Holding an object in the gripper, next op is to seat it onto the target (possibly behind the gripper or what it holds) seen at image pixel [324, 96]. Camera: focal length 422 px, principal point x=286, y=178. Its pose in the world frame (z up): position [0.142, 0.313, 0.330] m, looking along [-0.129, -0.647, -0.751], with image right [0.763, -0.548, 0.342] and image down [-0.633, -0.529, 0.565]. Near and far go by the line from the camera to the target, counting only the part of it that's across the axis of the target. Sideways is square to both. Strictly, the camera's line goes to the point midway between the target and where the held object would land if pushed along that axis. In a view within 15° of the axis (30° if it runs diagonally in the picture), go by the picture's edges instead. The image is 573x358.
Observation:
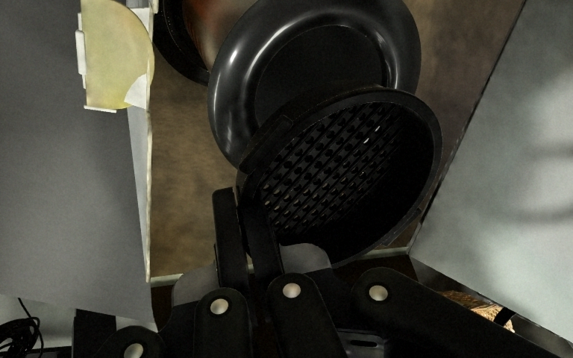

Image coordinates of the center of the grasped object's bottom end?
x=323, y=166
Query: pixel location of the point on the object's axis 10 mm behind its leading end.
x=336, y=183
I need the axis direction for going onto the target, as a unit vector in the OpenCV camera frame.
[-0.34, -0.56, 0.75]
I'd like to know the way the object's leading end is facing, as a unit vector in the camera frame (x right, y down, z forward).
[-0.35, -0.57, 0.74]
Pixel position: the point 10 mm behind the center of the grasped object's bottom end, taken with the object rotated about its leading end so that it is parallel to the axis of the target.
x=336, y=183
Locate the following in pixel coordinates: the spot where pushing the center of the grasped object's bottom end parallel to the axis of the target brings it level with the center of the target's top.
x=303, y=140
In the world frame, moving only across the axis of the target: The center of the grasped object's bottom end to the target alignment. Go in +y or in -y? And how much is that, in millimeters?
9.3 mm +y
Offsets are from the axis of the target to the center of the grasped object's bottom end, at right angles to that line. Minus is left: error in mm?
-15.8 mm
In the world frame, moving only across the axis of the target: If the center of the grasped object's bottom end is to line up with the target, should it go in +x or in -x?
+x
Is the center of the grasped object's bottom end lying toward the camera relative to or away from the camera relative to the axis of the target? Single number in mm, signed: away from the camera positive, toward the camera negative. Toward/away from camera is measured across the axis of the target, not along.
9.0
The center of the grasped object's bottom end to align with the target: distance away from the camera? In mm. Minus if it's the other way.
-9.0
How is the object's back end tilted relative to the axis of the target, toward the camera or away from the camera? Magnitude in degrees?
1° away
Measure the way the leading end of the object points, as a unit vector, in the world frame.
[0.00, 0.01, -1.00]
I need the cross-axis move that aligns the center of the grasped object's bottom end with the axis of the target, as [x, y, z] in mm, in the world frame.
[15.7, 9.3, 0.0]
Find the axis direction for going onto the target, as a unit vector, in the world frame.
[0.00, 0.00, -1.00]
